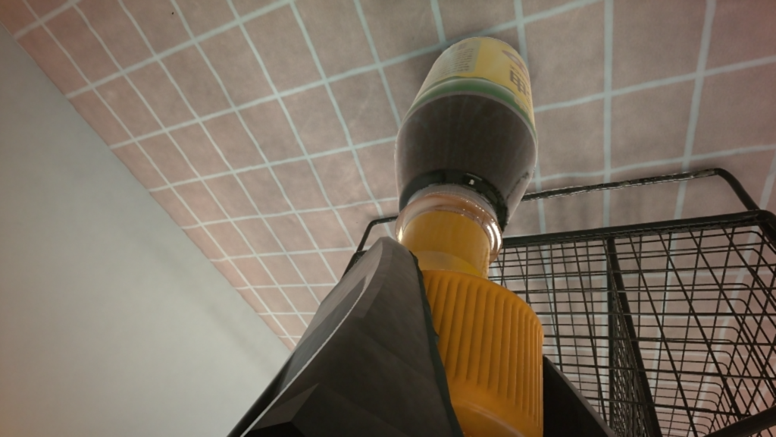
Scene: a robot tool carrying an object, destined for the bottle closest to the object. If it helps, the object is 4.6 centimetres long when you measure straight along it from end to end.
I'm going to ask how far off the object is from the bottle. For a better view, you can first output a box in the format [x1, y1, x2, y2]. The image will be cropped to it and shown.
[310, 20, 700, 410]
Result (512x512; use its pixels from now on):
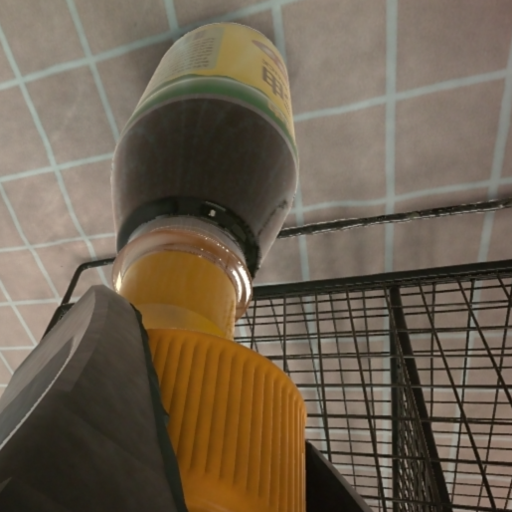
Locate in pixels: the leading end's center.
(186, 400)
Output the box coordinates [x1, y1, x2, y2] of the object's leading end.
[82, 324, 306, 459]
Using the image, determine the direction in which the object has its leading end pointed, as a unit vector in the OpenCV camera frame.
[0.27, -0.64, 0.72]
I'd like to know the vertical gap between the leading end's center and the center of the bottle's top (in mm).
19.3 mm
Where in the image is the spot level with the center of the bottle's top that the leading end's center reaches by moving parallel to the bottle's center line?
(200, 308)
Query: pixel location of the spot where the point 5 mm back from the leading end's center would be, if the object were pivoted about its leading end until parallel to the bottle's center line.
(182, 431)
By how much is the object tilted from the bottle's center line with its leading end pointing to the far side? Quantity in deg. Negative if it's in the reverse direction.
-1
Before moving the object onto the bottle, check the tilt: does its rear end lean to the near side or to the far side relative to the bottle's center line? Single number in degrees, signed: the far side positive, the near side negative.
1
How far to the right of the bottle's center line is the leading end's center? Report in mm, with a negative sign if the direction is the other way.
4.7
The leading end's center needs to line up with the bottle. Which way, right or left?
left
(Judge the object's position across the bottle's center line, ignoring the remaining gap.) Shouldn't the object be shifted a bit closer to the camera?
No
